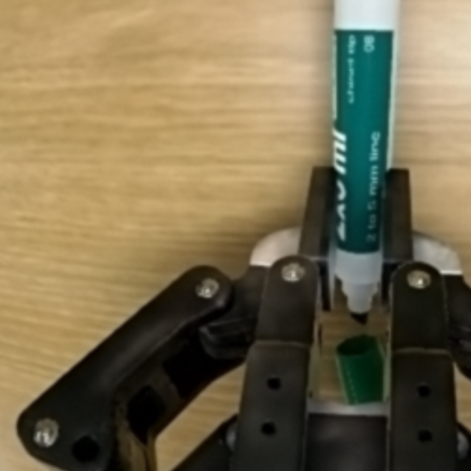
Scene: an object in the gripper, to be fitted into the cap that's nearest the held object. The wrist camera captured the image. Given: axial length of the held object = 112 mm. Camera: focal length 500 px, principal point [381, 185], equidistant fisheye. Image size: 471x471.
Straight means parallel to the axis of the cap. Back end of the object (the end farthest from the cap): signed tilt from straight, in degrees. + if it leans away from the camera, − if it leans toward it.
-9°

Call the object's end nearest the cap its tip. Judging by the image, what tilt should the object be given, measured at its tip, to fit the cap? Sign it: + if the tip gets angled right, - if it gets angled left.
13°

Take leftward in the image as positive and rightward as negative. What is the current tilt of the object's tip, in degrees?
13°

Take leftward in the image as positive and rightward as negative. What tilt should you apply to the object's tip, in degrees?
-13°

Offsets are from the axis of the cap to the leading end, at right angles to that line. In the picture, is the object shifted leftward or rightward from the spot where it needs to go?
It's shifted rightward.
